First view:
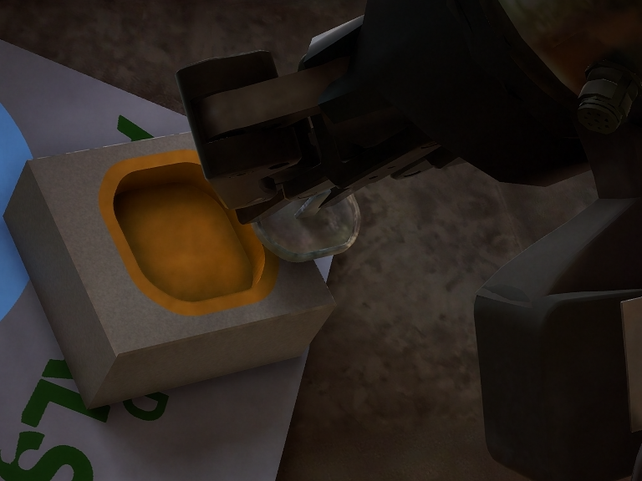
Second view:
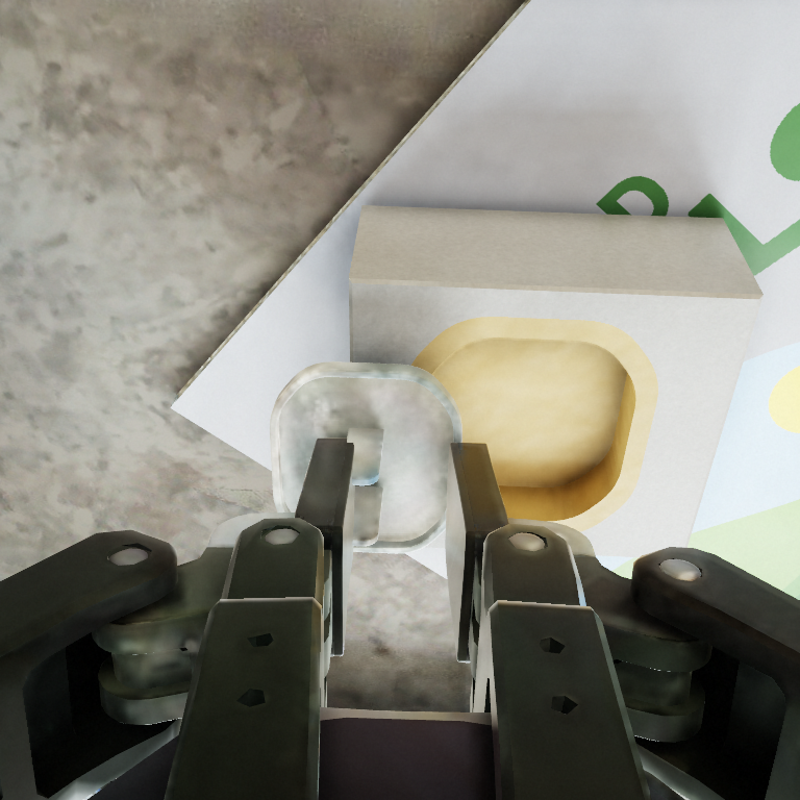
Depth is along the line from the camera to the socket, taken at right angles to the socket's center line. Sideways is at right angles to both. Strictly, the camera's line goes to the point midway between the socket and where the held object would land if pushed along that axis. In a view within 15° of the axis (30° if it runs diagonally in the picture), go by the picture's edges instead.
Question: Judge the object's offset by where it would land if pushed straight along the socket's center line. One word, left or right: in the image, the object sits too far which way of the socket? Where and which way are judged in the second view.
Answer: left
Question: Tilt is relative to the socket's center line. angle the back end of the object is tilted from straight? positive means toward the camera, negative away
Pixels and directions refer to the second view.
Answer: +7°
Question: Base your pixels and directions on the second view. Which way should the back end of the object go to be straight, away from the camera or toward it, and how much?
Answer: Away from the camera, 7 degrees.
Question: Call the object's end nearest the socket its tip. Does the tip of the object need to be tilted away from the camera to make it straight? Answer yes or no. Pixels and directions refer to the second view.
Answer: no
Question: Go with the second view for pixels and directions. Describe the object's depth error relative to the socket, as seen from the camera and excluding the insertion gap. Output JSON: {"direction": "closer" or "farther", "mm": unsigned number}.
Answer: {"direction": "closer", "mm": 4}
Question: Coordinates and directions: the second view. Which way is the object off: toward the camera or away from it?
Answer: Toward the camera, 4 mm.
